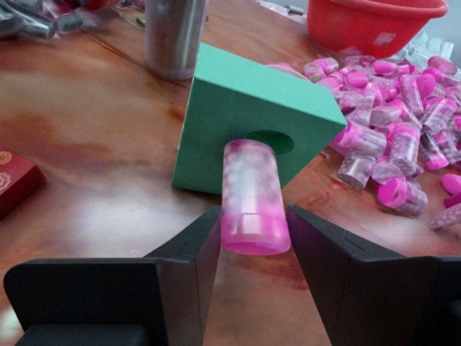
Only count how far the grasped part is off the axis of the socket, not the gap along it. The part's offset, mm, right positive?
-13.4 mm

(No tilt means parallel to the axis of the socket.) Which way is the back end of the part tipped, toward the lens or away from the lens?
Away from the lens

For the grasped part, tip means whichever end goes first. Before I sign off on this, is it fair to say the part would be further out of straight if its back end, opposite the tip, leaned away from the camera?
Yes
